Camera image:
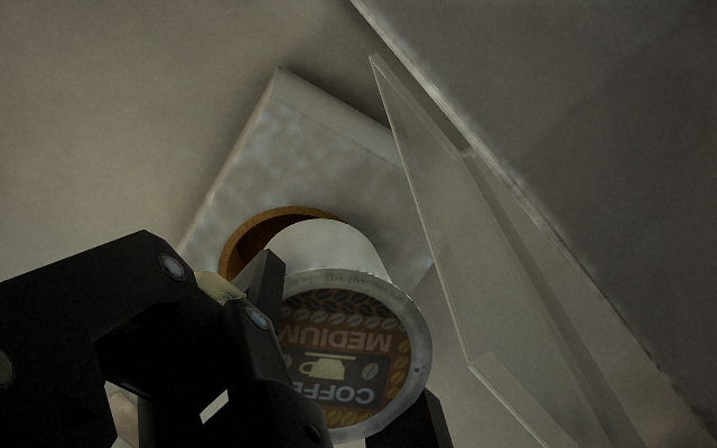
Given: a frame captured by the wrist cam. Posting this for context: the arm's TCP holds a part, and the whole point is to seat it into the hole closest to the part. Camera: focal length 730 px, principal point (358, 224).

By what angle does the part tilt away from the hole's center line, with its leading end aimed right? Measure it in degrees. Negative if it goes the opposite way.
-3.3
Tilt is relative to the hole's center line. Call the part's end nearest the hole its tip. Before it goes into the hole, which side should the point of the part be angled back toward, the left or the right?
It should be angled back toward the right.
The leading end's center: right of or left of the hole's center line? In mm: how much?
7 mm right
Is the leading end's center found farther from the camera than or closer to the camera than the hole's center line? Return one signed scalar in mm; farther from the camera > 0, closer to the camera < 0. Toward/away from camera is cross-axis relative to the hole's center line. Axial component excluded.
-6
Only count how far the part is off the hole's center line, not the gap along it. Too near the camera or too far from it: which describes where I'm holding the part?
Too near the camera.
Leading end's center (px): (318, 274)
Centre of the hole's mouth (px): (296, 277)
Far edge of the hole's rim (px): (294, 337)
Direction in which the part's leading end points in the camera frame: [-0.10, -0.41, 0.91]
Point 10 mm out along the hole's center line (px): (295, 293)
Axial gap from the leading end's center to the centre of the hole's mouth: 9 mm
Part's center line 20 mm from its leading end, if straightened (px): (318, 309)
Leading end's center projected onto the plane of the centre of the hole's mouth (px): (319, 260)
